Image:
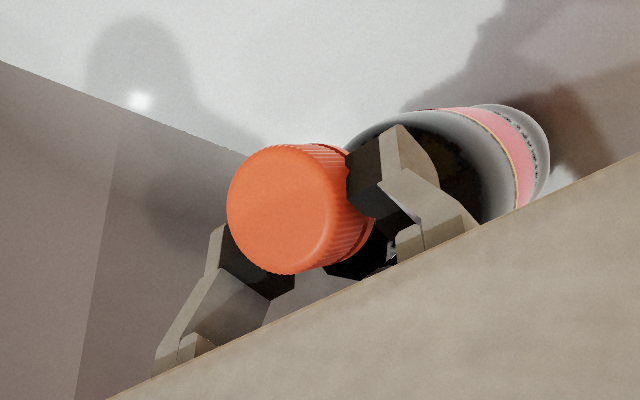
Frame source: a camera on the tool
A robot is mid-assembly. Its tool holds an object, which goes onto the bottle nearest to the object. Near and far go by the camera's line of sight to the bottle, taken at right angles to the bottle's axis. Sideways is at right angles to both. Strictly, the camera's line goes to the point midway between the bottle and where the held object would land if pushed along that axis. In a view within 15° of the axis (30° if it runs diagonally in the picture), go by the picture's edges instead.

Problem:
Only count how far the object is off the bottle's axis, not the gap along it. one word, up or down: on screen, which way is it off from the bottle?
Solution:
up
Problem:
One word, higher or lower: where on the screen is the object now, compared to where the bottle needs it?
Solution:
higher
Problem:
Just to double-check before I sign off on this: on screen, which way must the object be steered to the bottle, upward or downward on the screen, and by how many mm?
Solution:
Downward, 10 mm
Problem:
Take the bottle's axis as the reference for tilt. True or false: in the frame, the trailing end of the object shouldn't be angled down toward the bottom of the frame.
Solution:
False
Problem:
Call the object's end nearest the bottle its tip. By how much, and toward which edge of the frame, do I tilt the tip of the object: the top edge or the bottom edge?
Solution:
6° toward the top edge
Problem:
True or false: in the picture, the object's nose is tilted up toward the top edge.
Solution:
False
